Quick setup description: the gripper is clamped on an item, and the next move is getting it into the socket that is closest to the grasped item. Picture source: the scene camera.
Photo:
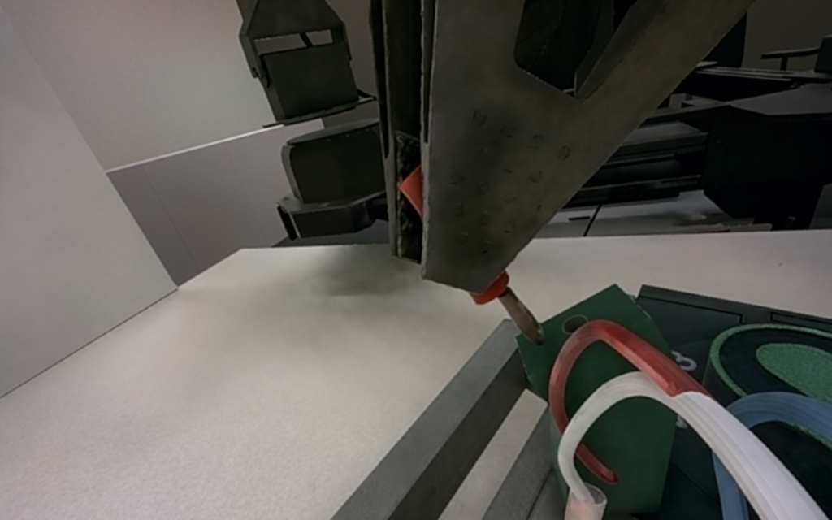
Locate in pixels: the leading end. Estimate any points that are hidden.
(540, 341)
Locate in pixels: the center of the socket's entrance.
(574, 324)
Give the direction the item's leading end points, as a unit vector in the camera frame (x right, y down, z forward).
[0.59, 0.76, 0.27]
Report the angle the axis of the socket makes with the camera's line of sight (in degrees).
52
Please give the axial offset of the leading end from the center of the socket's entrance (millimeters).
2.4
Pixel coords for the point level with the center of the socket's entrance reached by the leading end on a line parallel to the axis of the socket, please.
(546, 349)
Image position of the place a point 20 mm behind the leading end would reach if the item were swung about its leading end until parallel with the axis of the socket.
(488, 271)
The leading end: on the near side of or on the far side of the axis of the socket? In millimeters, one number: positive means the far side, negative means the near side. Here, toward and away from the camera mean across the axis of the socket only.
-2.2
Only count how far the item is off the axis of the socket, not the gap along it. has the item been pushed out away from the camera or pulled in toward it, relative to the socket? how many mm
pulled in toward the camera, 2.2 mm
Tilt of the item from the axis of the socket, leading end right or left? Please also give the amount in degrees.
1 degree left
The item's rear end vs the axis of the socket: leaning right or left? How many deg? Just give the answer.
1 degree right
